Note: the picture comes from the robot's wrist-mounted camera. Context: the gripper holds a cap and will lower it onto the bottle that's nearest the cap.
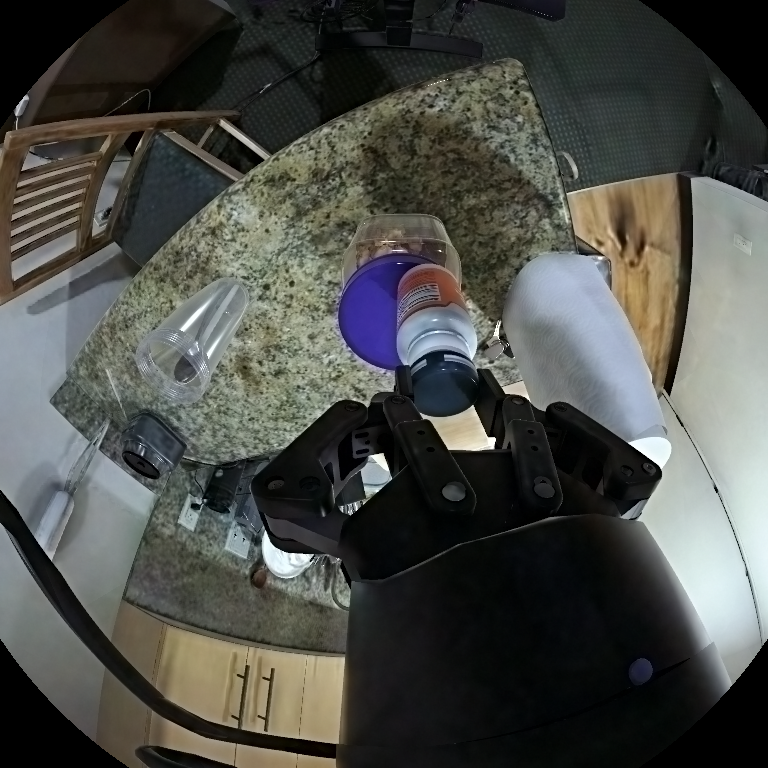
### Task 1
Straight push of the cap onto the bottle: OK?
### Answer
Not yet. Tilt the cap's tail end 4.6 degrees toward the camera, pivoting on its leading end. Then slide it straight on.
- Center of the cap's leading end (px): [441, 376]
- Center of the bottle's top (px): [441, 371]
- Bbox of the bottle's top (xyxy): [408, 345, 473, 395]
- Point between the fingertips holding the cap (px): [441, 381]
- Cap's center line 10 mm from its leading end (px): [443, 390]
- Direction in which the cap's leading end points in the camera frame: [0.02, -0.73, 0.68]
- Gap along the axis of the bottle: 4.4 mm
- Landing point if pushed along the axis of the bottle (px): [441, 371]
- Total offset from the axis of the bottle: 0.0 mm
